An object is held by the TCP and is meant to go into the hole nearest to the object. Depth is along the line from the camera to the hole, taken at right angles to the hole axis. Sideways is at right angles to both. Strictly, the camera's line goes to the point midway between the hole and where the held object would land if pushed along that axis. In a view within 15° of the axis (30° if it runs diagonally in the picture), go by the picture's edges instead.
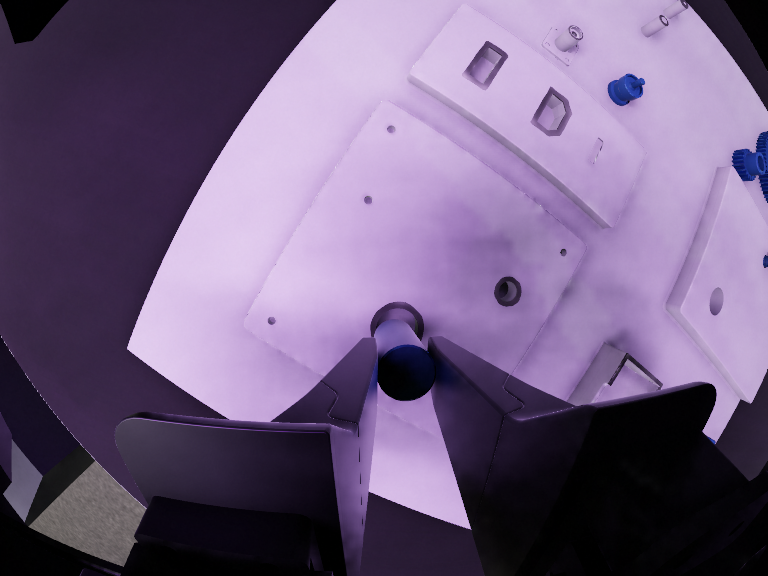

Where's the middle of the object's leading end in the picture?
(393, 338)
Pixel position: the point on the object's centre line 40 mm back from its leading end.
(403, 364)
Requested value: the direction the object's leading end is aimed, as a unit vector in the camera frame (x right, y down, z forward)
[-0.05, -0.05, 1.00]
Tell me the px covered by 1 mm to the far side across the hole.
2.4
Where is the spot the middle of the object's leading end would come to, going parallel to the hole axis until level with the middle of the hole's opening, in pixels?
(393, 337)
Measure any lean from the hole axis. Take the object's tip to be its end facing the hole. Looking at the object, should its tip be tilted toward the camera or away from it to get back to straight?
toward
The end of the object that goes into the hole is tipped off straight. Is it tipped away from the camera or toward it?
away
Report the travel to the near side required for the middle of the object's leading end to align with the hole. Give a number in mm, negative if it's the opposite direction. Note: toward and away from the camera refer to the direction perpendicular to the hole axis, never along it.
+2.4
